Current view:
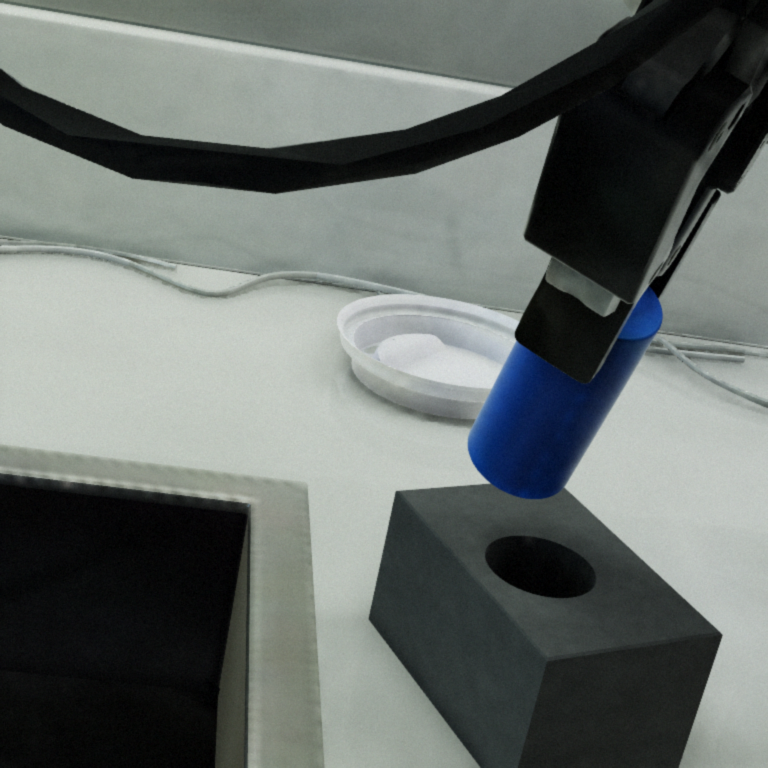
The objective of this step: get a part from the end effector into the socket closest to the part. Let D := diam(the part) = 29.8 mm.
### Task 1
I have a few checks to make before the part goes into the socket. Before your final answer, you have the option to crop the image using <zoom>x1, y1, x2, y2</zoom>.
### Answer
<zoom>310, 300, 690, 680</zoom>
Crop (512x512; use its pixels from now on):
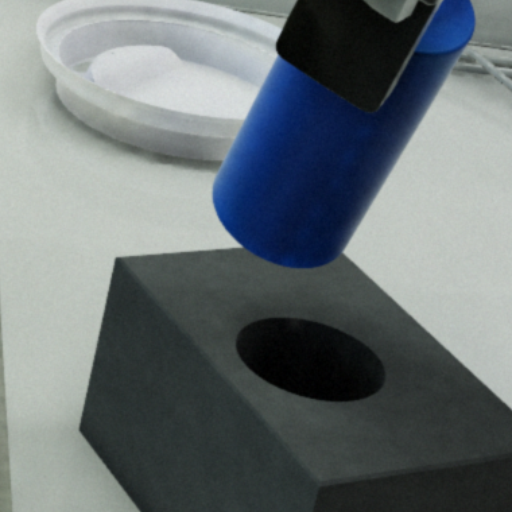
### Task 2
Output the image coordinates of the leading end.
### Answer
(280, 211)
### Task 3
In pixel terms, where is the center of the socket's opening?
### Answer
(310, 358)
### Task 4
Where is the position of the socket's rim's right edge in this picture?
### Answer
(385, 378)
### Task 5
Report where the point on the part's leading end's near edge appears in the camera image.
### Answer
(261, 260)
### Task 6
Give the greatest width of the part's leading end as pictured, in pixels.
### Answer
148 px
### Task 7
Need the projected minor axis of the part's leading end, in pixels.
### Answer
100 px
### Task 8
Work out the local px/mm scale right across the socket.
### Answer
5.1
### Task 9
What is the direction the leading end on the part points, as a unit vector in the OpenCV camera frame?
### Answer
[-0.29, 0.67, 0.68]
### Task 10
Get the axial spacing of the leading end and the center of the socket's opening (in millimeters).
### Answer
23.8 mm
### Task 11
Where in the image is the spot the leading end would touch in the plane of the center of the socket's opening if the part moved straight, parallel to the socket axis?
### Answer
(255, 312)
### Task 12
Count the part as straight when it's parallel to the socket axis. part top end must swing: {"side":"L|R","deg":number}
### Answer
{"side":"L","deg":11.4}
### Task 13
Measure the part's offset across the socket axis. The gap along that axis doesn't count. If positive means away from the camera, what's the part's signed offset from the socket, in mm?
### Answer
+12.3 mm
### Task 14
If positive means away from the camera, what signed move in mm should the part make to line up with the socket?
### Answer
-12.3 mm
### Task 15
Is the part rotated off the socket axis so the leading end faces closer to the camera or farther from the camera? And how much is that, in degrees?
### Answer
farther, 18.6°
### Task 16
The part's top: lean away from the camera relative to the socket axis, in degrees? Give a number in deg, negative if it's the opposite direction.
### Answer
-18.6
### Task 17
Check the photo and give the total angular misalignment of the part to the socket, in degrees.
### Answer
21.7°
